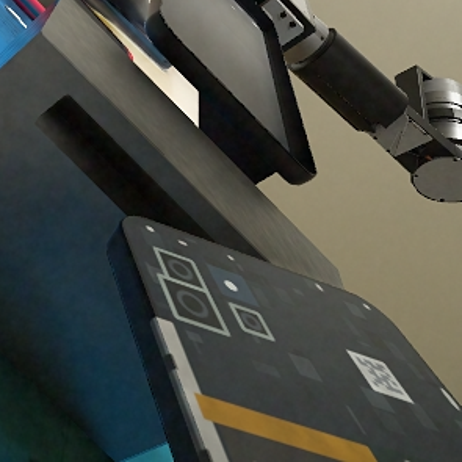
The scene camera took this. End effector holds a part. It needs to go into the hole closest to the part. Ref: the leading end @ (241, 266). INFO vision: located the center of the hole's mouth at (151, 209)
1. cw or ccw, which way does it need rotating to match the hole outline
cw

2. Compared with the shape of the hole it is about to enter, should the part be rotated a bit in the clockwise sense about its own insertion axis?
Yes

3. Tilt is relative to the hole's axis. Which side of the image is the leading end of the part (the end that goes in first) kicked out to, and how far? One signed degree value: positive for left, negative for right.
18°

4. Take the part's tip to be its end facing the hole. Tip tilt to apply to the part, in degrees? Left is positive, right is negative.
-18°

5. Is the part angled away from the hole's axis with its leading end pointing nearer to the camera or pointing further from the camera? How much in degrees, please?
4 degrees nearer

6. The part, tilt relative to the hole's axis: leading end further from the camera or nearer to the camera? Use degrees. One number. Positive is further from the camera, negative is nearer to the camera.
-4
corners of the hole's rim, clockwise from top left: (32, 121), (67, 93), (271, 297), (230, 318)
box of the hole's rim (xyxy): [32, 93, 271, 318]
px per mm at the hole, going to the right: 3.8

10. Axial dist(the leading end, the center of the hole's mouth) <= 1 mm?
no
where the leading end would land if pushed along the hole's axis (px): (235, 217)
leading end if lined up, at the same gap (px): (147, 255)
